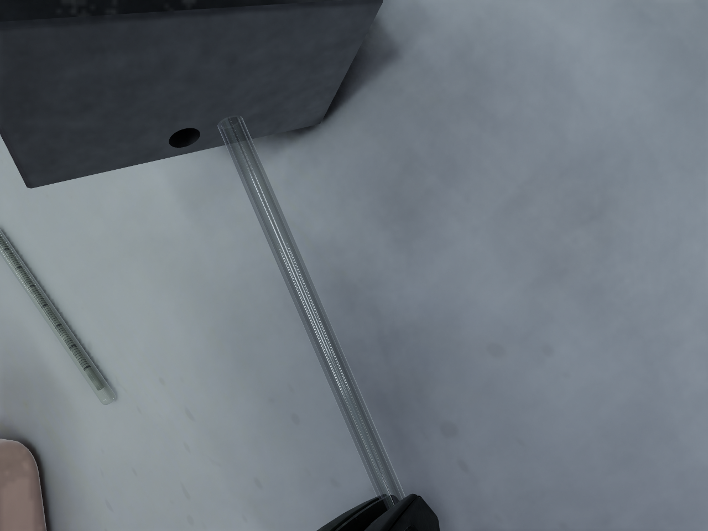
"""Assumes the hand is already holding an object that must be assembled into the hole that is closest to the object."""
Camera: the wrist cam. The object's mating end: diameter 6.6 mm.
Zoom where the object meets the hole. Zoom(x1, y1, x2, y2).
zoom(140, 70, 310, 240)
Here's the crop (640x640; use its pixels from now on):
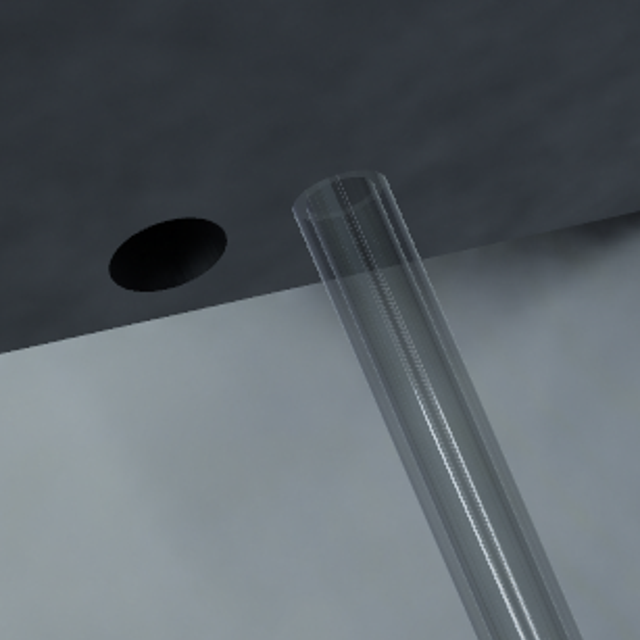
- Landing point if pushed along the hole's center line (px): x=322, y=162
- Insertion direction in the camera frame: [-0.46, -0.87, 0.14]
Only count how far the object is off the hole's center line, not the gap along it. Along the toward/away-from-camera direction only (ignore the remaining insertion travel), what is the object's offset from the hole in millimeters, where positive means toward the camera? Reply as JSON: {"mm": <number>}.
{"mm": 3.2}
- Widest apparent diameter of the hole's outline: 122 px
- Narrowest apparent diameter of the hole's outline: 66 px
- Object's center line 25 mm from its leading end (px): x=484, y=534
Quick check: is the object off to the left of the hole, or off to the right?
It's off to the right.
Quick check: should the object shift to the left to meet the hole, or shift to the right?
It should shift to the left.
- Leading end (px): x=339, y=195
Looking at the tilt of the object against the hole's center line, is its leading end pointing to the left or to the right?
Right
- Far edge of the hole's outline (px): x=185, y=283
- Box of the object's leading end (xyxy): [292, 169, 386, 220]
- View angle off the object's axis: 67 degrees
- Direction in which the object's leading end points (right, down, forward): [-0.40, -0.92, 0.02]
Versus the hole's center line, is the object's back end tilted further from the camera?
Yes
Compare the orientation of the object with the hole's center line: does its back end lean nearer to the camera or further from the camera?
Further
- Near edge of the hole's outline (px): x=150, y=226
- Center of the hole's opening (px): x=168, y=255
